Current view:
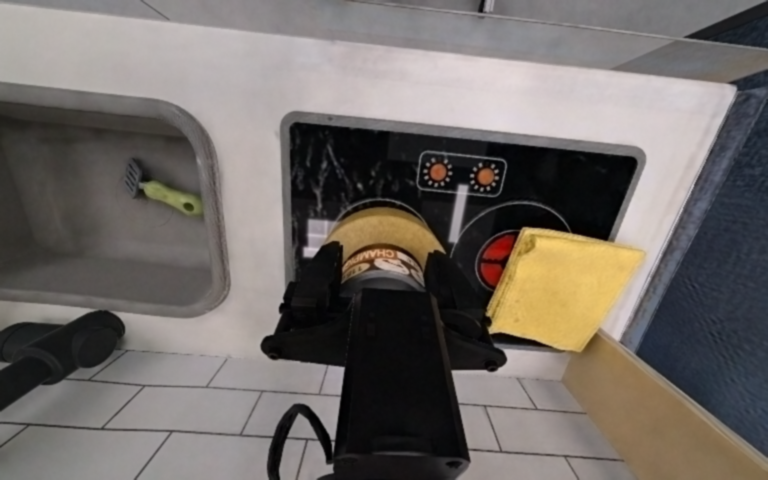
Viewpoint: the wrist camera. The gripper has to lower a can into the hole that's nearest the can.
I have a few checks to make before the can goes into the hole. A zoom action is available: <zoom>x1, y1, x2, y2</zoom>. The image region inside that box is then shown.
<zoom>300, 200, 450, 350</zoom>
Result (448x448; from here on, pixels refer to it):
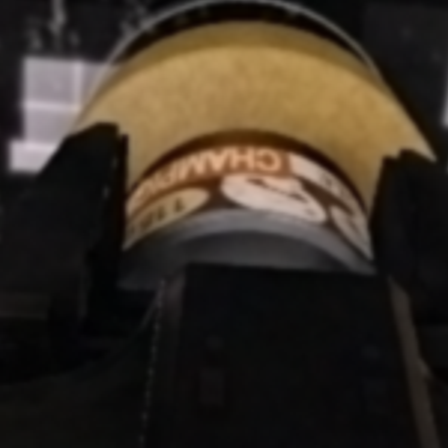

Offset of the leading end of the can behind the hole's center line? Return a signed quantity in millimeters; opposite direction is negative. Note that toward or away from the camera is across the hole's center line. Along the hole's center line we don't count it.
-1

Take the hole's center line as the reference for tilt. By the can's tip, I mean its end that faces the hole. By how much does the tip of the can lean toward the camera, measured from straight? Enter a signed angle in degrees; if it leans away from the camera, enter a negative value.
8°

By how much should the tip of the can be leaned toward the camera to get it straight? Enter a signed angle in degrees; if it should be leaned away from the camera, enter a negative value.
-8°

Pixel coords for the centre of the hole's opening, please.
(244, 251)

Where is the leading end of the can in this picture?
(241, 259)

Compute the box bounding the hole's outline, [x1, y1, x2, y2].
[115, 129, 373, 361]

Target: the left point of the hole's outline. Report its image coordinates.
(114, 250)

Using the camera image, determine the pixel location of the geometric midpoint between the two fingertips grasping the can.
(255, 170)

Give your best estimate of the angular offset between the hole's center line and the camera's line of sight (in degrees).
28°

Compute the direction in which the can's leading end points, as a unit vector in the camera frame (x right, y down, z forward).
[-0.02, -0.44, 0.90]

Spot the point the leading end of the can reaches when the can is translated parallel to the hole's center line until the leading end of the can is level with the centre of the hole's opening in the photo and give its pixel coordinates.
(241, 248)
